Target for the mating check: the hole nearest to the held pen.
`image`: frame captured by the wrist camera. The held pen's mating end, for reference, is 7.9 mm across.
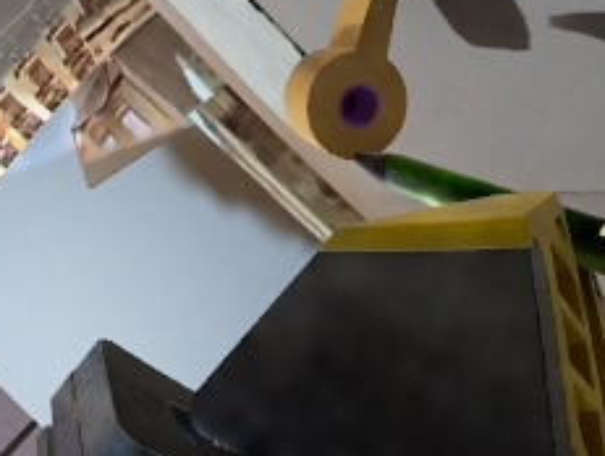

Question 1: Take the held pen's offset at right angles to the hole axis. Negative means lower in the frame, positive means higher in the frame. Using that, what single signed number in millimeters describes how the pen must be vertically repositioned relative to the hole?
+14.7 mm

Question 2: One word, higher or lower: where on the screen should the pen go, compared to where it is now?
higher

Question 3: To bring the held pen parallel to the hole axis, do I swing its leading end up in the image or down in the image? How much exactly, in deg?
3 degrees up

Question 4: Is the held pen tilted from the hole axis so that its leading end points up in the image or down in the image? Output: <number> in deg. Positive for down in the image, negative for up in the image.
+3

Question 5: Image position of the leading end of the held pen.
(355, 156)

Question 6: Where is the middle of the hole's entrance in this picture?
(359, 106)

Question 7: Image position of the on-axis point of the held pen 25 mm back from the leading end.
(404, 174)

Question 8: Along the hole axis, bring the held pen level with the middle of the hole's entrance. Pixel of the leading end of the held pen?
(342, 149)
